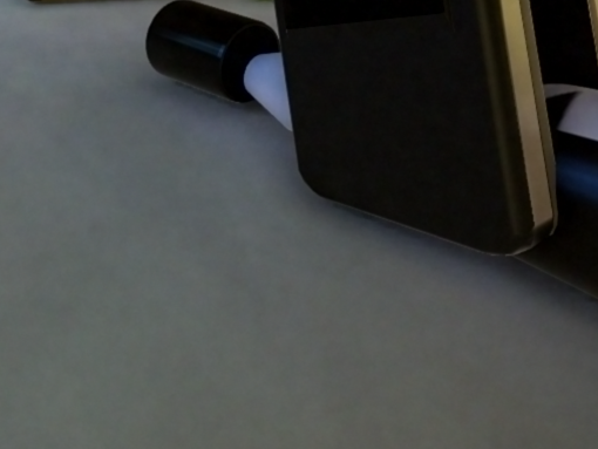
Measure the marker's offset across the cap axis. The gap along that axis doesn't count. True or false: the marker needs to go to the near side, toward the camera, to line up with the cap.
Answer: True

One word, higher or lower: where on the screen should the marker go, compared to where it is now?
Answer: higher
